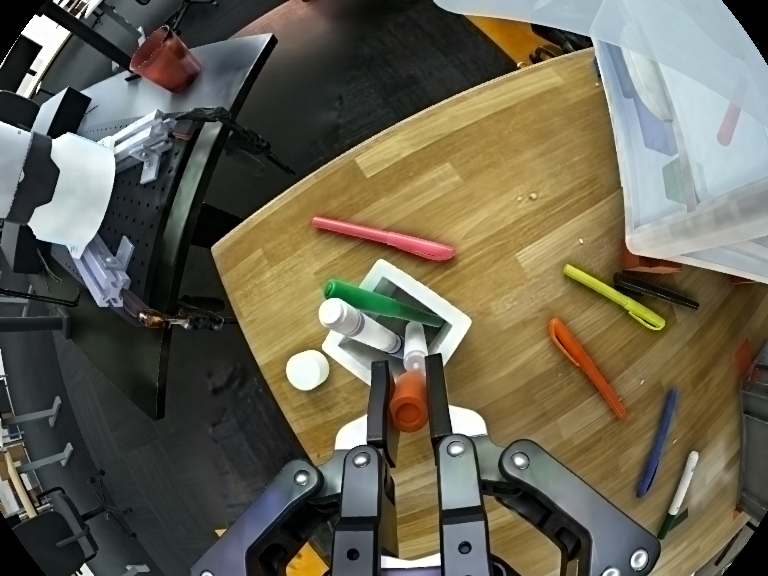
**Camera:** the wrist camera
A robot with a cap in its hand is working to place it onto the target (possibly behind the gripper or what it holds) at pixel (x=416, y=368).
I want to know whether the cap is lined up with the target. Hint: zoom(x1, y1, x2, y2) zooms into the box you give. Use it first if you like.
zoom(360, 330, 460, 430)
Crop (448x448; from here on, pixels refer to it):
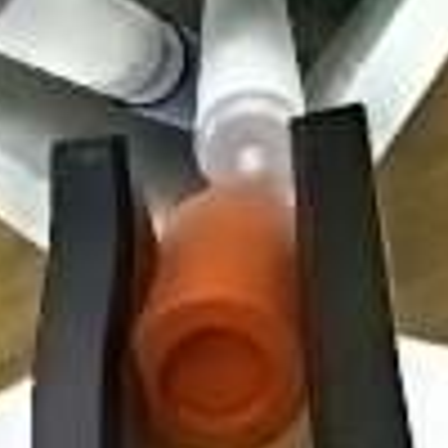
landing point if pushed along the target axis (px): [248, 209]
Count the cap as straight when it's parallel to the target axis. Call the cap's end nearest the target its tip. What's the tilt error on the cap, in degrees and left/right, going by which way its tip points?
2° left
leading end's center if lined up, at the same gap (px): [239, 217]
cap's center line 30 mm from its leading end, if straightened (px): [206, 358]
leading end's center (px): [235, 258]
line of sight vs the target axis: 13°
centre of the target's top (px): [252, 172]
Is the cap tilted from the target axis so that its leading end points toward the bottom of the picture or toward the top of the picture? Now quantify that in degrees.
up, 1°
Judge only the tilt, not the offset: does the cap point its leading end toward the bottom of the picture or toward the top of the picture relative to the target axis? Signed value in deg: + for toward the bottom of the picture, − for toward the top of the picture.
-1
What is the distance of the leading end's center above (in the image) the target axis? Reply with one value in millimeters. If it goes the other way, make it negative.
-4
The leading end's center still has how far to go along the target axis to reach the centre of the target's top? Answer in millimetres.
Can't tell exactly from nearly end-on: about 13 to 30 mm. A side view would settle it.
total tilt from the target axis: 2°
